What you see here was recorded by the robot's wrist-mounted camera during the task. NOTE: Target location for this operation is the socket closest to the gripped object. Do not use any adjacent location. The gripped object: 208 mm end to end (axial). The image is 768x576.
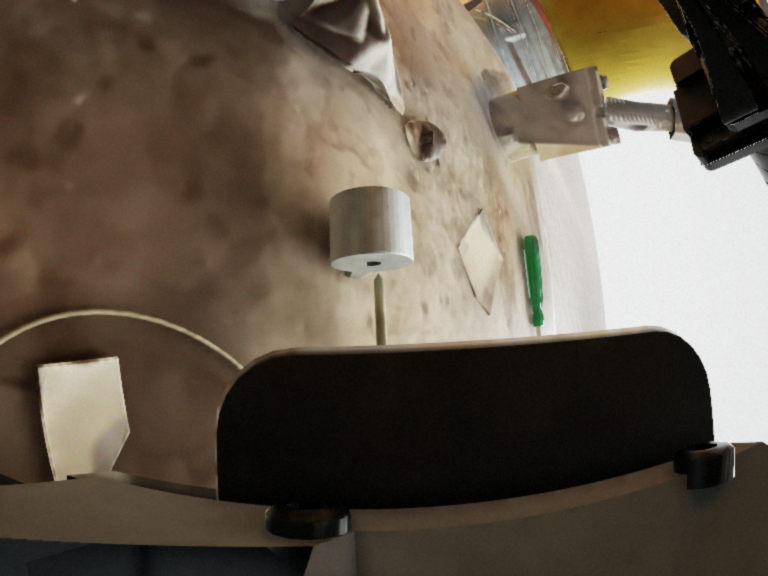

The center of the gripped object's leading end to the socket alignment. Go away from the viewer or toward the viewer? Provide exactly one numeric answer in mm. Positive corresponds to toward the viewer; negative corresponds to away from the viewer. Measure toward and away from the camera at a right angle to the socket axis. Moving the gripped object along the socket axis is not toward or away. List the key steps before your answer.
Leading end at (378, 272), socket at (371, 263)
Gap along the axis ≈ 3.6 mm
Pushed straight in, it lands at (378, 263)
Its miss has a component of 0.1 px away from the viewer
Scale that way ≈ 0.6 px/mm
Offset = 0.1 / 0.6 = 0.2 mm
Answer: 0.2
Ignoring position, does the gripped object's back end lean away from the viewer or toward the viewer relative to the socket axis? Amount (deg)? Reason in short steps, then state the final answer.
If it were straight, the gripped object would be seen about 78° from end-on
It's seen about 71° from end-on
Its back end leans 78 - 71 = 7° toward the viewer, so its leading end points away from the viewer
Answer: 7 deg toward
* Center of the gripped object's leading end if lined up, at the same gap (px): (372, 273)
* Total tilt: 8 deg
